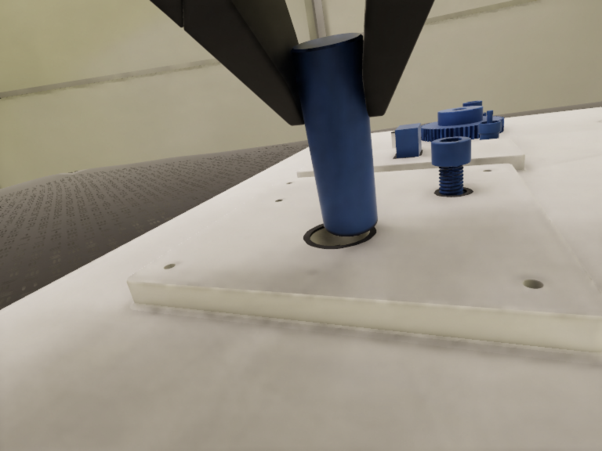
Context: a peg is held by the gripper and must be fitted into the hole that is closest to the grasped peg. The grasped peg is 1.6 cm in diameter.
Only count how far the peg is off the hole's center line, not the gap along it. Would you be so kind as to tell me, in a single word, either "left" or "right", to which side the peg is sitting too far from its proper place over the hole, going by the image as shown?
right
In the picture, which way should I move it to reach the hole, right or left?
left
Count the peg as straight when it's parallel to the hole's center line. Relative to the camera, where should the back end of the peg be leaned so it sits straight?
Away from the camera
